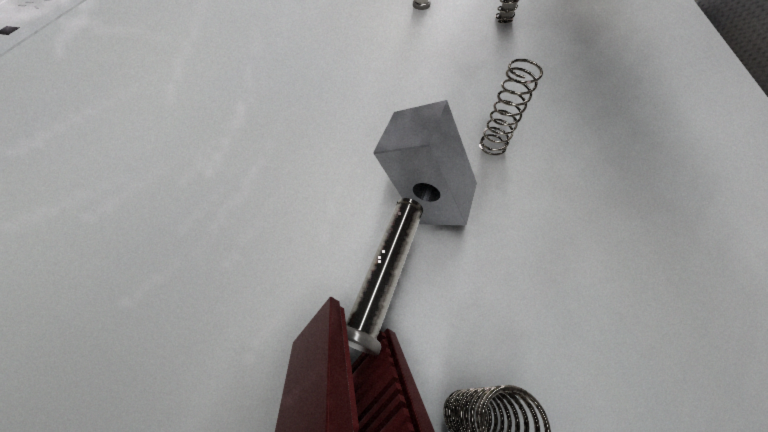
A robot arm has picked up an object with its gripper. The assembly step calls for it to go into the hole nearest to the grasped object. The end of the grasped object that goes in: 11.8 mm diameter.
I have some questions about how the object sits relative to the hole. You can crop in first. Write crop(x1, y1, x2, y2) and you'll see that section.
crop(350, 160, 490, 300)
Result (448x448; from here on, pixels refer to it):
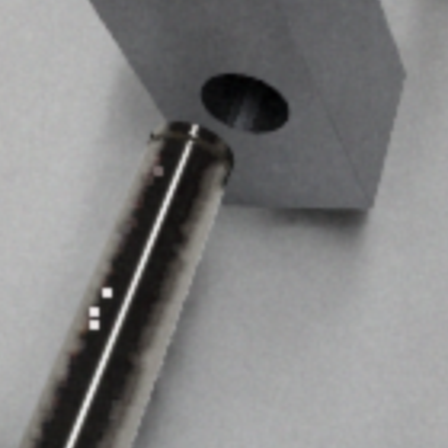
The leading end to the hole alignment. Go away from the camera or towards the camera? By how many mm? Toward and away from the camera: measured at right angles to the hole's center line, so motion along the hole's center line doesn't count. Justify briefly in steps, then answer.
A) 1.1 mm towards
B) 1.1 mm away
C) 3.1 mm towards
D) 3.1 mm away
Leading end at [192, 148], hole at [244, 104]
Gap along the axis ≈ 7.5 mm
Pushed straight in, it lands at [208, 106]
Its miss has a component of 13.4 px away from the camera
Scale that way ≈ 4.32 px/mm
Offset = 13.4 / 4.32 = 3.1 mm
Answer: C
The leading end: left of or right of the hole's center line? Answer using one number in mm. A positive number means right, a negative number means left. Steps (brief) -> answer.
Leading end at [192, 148], hole at [244, 104]
Gap along the axis ≈ 7.5 mm
Pushed straight in, it lands at [208, 106]
Its miss has a component of 32.9 px left
Scale that way ≈ 7.33 px/mm
Offset = 32.9 / 7.33 = 4.5 mm
Answer: -4.5
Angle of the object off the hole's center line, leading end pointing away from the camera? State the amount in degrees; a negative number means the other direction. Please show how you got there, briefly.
If it were straight, the object would be seen about 57° from end-on
It's seen about 56° from end-on
Its back end leans 57 - 56 = 1° towards the camera, so its leading end points away from the camera
Answer: 1
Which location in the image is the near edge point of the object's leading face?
[200, 124]
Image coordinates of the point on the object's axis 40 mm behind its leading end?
[85, 421]
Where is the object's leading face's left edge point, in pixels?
[151, 133]
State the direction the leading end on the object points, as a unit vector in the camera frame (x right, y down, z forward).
[0.35, -0.79, 0.50]
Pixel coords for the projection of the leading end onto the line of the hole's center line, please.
[229, 147]
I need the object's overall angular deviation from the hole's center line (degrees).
1°
